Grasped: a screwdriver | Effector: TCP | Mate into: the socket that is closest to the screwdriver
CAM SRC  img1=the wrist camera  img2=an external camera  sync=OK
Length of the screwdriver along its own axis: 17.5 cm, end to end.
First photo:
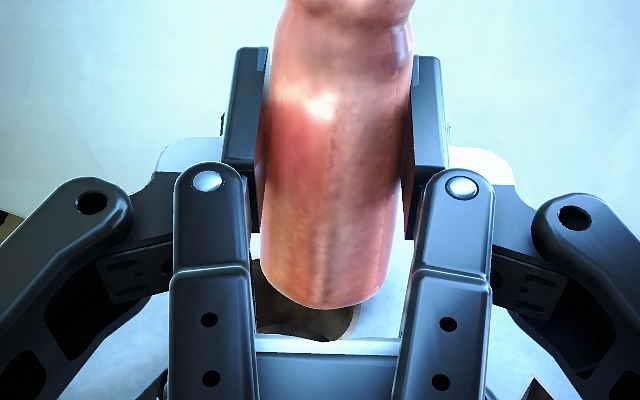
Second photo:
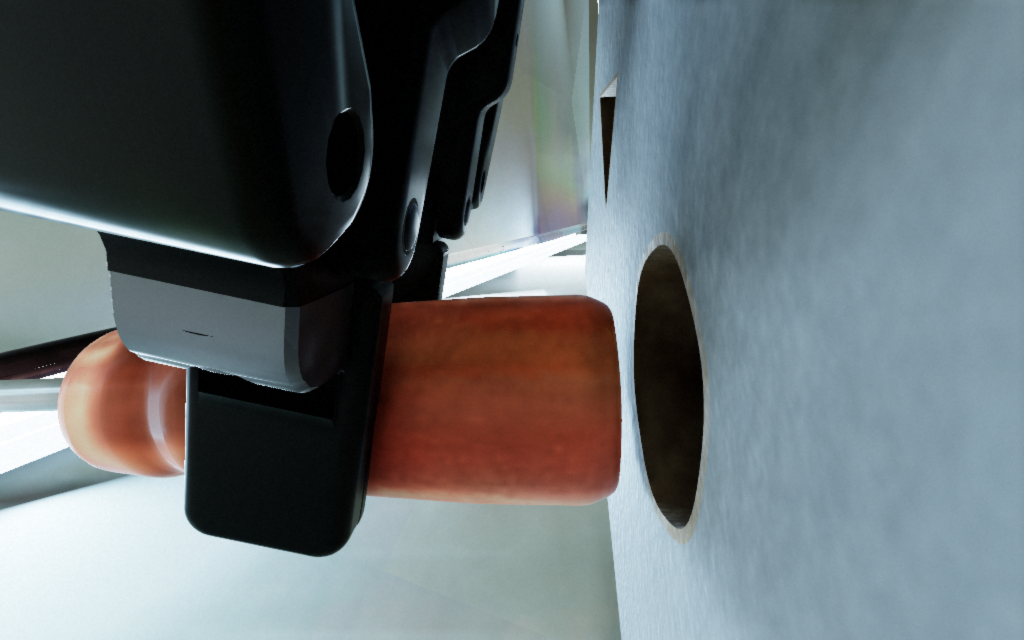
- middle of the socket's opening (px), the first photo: (283, 300)
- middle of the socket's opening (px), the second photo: (658, 380)
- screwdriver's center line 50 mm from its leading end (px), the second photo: (314, 397)
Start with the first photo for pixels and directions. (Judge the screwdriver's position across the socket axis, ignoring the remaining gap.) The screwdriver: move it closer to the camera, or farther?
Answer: Closer
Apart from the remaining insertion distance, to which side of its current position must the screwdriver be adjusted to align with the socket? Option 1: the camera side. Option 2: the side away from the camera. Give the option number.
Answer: 1
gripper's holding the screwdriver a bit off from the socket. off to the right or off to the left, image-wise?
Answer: to the right
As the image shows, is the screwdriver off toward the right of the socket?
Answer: Yes
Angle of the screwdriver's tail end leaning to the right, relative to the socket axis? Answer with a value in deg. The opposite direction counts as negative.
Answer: +1
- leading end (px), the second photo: (612, 394)
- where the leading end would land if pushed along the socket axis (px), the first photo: (323, 285)
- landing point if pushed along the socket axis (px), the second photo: (642, 394)
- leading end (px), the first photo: (324, 271)
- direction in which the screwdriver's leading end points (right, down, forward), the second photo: [0.99, -0.02, -0.10]
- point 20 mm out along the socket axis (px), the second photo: (510, 382)
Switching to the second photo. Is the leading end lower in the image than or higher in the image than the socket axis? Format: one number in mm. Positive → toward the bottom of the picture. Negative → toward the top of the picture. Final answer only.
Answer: +2.0
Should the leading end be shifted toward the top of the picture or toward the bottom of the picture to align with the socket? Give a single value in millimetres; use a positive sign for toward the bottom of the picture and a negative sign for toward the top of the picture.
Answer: -2.0
